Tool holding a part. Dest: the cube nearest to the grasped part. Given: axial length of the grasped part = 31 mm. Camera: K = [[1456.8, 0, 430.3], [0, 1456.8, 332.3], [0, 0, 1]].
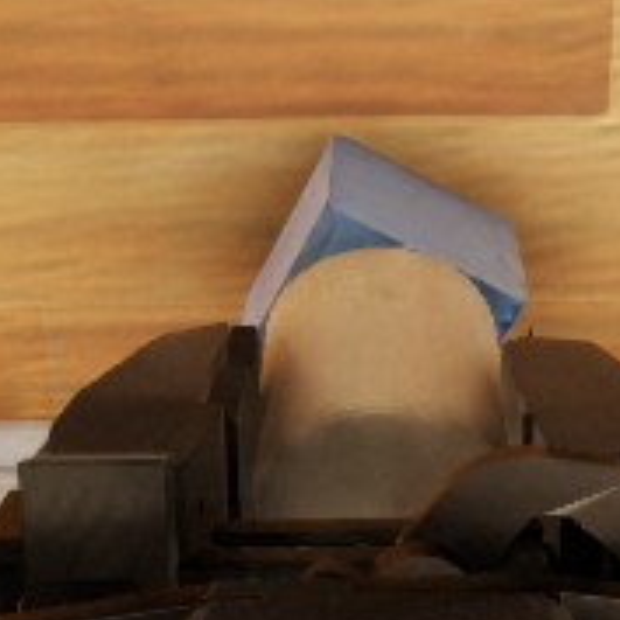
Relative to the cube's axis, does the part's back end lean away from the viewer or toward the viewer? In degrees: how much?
Away, 11 deg
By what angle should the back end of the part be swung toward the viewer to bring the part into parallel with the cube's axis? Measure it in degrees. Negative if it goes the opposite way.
11
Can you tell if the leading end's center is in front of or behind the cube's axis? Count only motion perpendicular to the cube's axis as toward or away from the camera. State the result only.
In front
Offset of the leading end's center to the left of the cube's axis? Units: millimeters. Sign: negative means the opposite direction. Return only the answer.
0
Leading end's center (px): (381, 336)
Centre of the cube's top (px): (379, 344)
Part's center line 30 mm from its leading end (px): (383, 504)
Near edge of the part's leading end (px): (382, 242)
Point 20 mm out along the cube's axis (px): (378, 421)
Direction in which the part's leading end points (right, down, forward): [-0.03, -0.61, 0.79]
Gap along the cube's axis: 7 mm
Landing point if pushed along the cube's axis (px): (381, 311)
